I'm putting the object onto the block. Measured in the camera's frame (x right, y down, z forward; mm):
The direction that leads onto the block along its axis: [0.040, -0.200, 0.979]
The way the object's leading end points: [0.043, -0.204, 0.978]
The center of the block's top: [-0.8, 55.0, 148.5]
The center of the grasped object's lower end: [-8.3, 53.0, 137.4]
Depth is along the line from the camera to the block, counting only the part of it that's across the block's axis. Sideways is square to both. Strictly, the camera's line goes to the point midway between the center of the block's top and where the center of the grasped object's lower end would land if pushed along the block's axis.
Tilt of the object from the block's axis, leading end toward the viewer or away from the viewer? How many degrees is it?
0 degrees
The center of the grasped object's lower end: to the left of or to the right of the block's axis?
left
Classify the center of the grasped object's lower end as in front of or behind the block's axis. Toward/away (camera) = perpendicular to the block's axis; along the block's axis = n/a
in front
